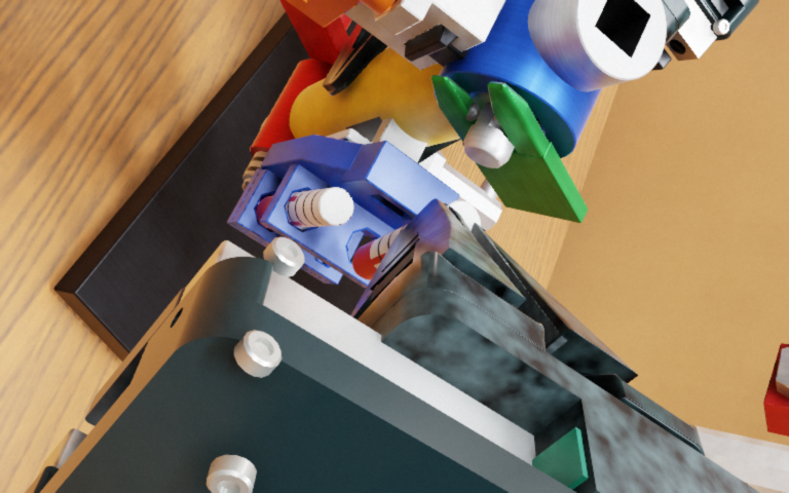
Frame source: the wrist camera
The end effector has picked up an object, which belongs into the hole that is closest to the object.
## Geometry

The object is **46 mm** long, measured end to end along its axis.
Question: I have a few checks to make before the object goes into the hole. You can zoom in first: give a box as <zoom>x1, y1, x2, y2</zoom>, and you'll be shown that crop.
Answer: <zoom>290, 220, 410, 340</zoom>
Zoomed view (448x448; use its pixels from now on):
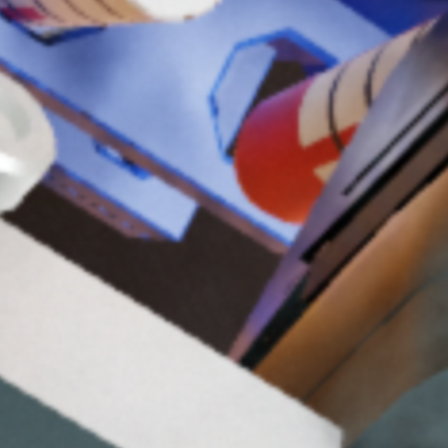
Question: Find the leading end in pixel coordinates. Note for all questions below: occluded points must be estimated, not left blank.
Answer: (277, 168)
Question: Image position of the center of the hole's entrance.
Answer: (279, 108)
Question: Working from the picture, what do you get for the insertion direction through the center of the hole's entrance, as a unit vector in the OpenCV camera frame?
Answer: [-0.49, 0.00, 0.87]
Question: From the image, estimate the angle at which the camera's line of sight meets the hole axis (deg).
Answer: 27.3 degrees
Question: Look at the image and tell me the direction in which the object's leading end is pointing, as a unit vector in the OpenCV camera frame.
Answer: [-0.48, 0.22, 0.85]
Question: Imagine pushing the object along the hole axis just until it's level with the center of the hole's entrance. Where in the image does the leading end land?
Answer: (218, 165)
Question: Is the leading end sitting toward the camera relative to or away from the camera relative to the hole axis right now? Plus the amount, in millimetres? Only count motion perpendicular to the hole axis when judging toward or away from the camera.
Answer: toward, 5 mm
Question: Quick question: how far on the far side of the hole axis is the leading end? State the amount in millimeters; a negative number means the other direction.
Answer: -5
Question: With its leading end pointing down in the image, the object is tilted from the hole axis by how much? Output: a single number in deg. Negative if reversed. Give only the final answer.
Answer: 12.6
